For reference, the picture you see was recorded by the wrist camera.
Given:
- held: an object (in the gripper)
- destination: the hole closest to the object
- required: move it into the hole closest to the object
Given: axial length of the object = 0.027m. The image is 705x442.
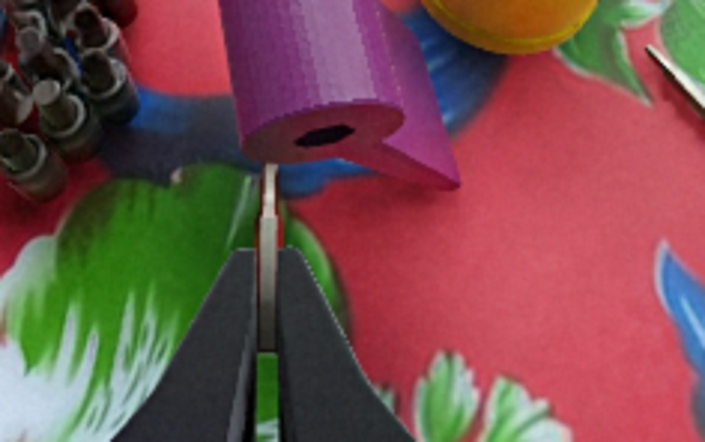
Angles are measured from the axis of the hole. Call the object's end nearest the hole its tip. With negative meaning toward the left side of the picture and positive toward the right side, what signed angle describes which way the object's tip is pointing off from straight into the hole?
+10°
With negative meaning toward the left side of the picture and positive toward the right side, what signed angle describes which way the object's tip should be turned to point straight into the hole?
-10°
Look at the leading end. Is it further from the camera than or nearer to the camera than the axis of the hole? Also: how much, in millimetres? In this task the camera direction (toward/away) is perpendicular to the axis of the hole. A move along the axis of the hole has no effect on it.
2 mm further
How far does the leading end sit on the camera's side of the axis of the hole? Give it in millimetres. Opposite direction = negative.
-2
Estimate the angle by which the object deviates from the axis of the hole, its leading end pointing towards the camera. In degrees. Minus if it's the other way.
-4
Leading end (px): [269, 164]
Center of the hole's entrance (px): [324, 136]
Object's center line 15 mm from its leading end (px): [268, 263]
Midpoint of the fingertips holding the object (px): [266, 282]
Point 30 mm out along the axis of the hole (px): [369, 344]
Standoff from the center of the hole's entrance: 2 mm
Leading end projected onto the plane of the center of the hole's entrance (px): [267, 151]
